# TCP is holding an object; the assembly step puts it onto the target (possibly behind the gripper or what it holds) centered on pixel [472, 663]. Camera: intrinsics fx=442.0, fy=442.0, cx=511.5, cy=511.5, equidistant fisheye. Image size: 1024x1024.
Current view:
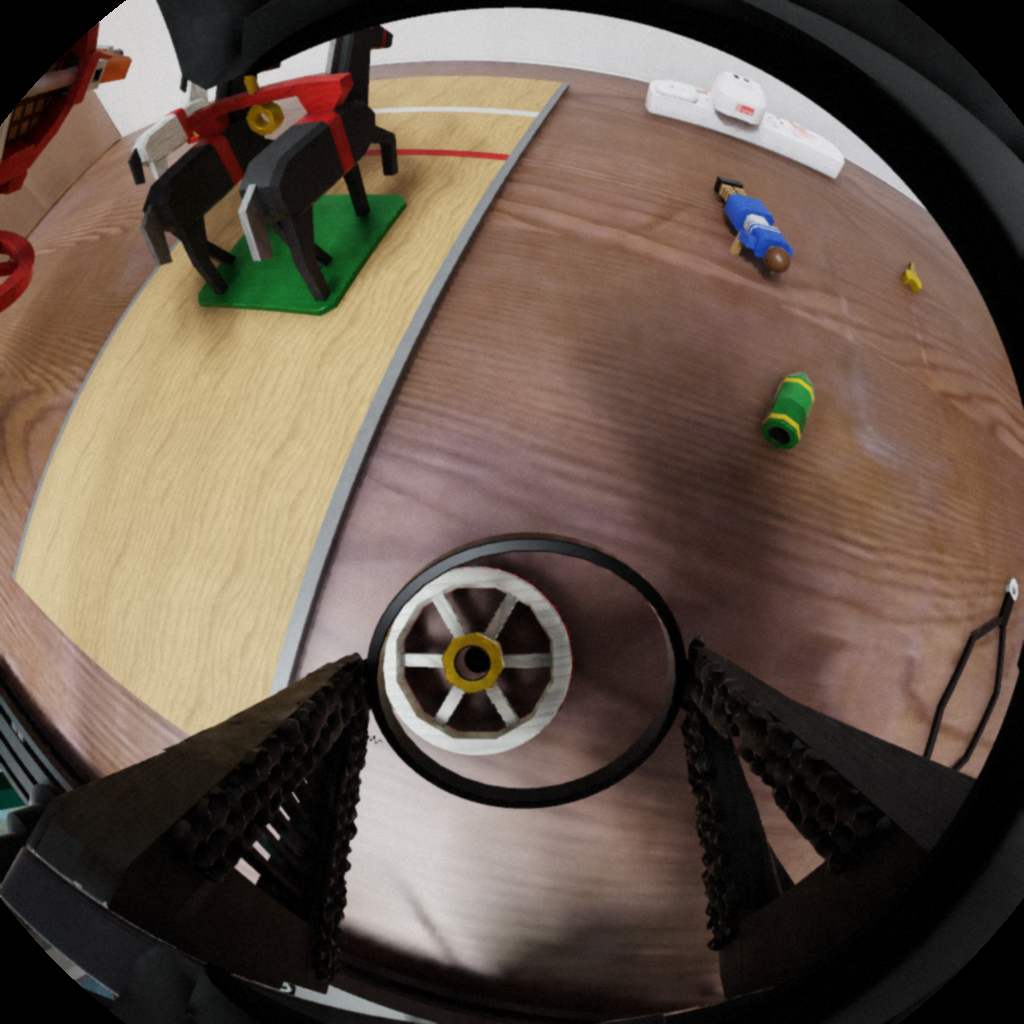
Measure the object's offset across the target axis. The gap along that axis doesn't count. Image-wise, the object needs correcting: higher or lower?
Higher

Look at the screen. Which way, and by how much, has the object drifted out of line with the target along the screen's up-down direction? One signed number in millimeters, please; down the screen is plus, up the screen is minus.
+2 mm

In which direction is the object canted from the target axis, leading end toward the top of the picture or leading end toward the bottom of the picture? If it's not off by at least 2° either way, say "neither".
up

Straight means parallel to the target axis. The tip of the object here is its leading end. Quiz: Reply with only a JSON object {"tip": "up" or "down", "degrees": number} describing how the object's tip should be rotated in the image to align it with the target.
{"tip": "down", "degrees": 25}

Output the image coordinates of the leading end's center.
(527, 685)

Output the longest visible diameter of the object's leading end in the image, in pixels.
305

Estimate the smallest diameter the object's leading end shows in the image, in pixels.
260

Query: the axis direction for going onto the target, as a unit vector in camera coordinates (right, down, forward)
[0.01, 0.27, 0.96]

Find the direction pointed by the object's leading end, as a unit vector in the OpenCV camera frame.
[0.00, -0.15, 0.99]

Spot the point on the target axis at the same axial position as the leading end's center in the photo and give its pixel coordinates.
(454, 675)

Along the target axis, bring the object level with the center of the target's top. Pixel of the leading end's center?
(524, 670)
